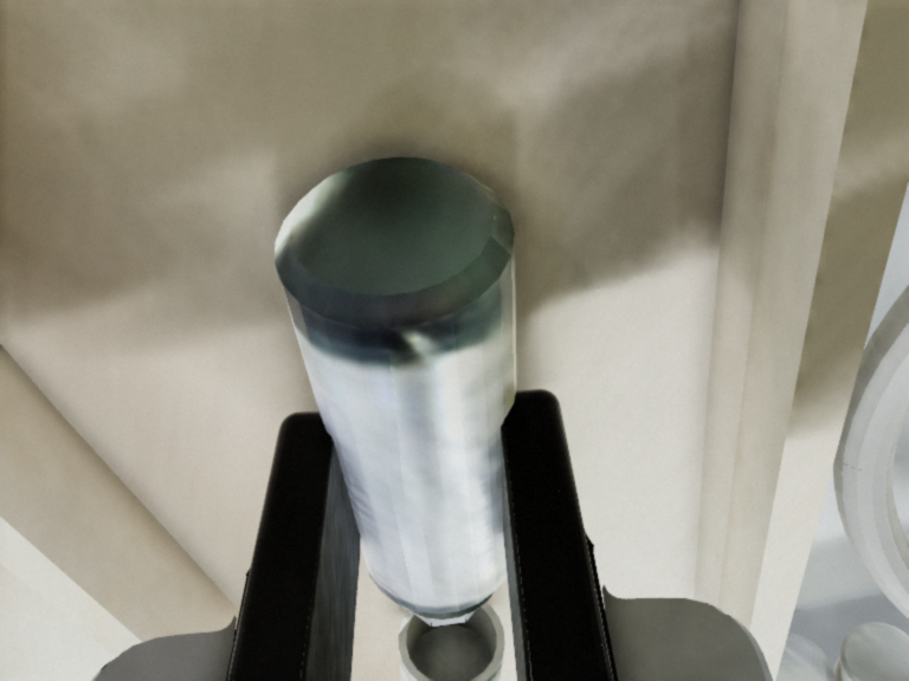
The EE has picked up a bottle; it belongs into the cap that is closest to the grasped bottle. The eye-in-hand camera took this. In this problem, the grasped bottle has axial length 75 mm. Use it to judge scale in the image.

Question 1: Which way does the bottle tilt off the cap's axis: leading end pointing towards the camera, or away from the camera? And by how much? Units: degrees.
1 degree away
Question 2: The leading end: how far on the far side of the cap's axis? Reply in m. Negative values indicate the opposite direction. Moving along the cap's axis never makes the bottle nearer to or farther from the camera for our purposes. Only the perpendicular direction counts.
0.0020
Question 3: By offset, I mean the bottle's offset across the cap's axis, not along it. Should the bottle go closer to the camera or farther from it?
Closer
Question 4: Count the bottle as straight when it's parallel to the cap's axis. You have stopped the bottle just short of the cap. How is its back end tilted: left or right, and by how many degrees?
Left, 4°
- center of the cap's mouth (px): (451, 638)
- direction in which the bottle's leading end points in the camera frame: [0.06, 0.65, 0.76]
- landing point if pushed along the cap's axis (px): (444, 627)
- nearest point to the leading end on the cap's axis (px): (452, 597)
